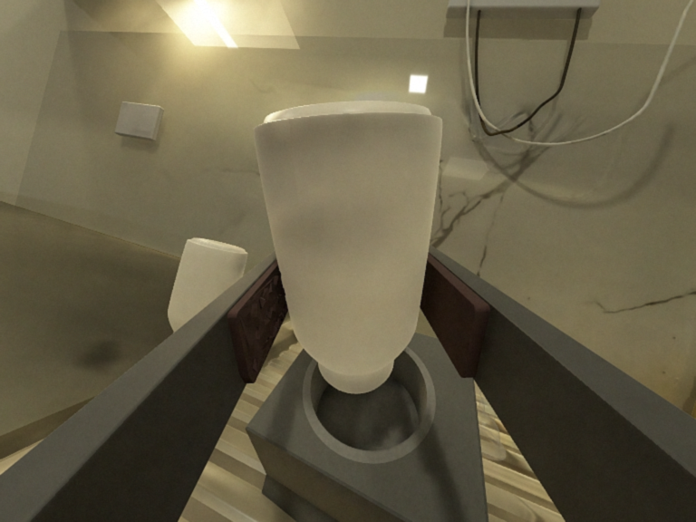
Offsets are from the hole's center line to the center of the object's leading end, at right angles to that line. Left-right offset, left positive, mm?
5.7 mm

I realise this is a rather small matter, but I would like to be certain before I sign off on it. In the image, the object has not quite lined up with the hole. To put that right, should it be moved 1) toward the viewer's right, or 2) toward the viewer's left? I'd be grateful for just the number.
1

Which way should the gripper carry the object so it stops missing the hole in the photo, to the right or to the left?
It should carry it to the right.

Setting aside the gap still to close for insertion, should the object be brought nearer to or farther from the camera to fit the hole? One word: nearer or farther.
nearer

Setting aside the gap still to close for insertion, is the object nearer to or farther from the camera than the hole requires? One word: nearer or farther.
farther
